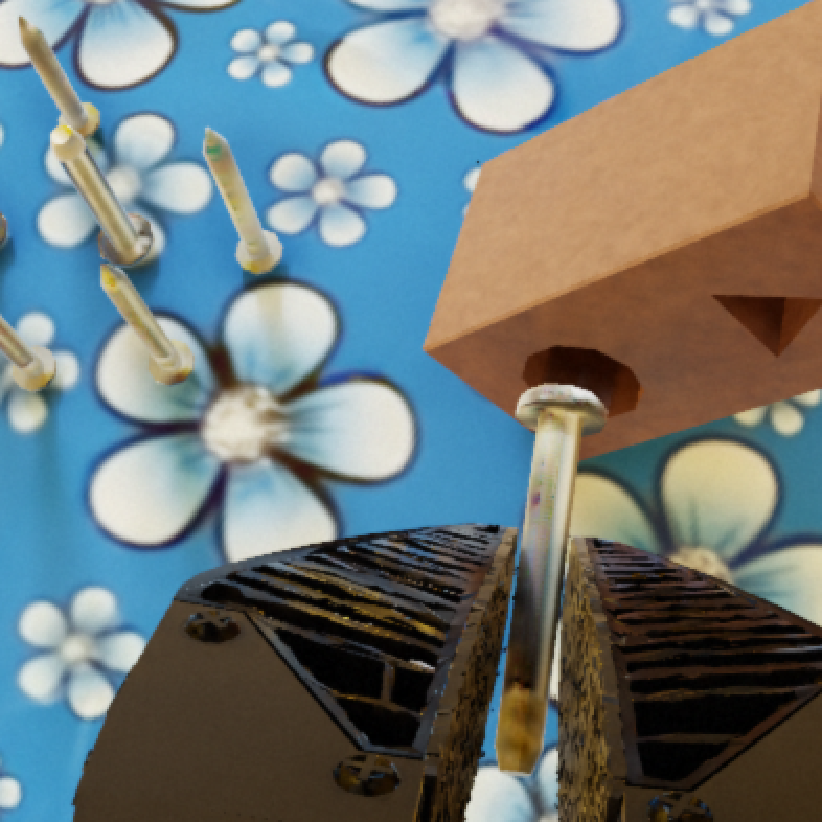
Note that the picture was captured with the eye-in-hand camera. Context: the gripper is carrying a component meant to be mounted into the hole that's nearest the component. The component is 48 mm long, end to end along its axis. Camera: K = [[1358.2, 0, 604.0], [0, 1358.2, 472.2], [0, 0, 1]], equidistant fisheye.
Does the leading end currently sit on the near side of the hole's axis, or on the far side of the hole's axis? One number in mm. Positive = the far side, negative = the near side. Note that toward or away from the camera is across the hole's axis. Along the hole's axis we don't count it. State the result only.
-7
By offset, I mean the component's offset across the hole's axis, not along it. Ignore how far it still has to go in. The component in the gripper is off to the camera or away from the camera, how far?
To the camera, 7 mm.
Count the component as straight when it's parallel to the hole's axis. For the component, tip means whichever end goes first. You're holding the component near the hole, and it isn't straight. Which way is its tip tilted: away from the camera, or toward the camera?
toward
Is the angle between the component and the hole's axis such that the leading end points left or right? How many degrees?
6° left
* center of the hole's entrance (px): (582, 383)
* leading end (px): (564, 394)
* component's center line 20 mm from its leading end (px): (544, 544)
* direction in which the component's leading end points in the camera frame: [0.11, -0.92, 0.37]
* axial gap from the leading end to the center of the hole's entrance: 7 mm
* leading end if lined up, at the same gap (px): (572, 425)
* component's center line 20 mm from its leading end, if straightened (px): (530, 532)
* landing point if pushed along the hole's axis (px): (574, 351)
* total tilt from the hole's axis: 10°
